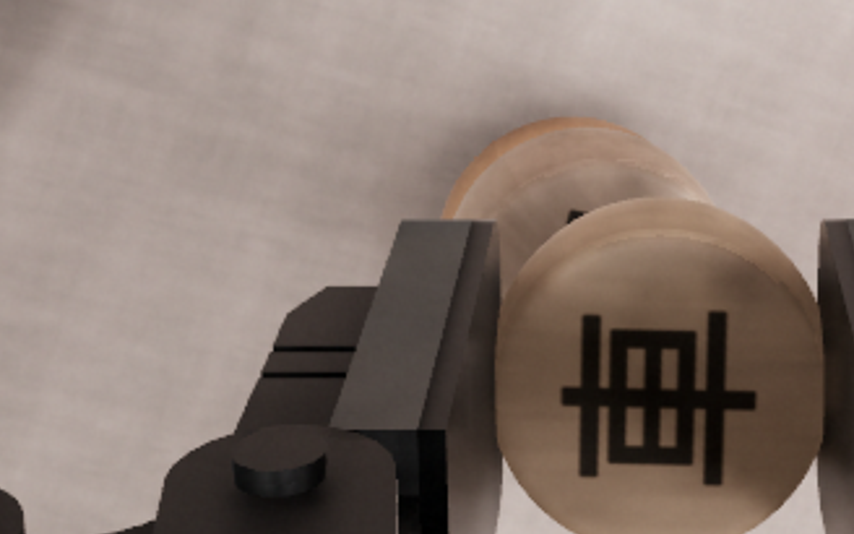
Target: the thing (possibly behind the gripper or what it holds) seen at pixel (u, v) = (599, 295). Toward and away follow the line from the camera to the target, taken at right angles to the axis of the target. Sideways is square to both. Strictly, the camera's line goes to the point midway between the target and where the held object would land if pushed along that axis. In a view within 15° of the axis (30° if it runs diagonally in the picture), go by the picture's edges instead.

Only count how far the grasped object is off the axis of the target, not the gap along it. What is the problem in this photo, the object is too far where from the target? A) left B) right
B
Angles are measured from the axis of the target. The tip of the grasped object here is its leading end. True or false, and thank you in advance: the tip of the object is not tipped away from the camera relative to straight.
False
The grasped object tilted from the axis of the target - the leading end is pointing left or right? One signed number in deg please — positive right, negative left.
9
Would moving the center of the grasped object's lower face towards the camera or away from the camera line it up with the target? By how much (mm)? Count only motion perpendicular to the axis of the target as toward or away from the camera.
Away, 4 mm
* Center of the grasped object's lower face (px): [659, 350]
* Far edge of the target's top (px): [660, 409]
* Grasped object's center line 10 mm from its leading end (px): [659, 395]
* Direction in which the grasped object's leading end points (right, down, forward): [0.00, -0.14, 0.99]
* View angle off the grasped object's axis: 18°
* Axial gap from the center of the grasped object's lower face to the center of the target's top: 22 mm
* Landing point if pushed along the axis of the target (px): [603, 247]
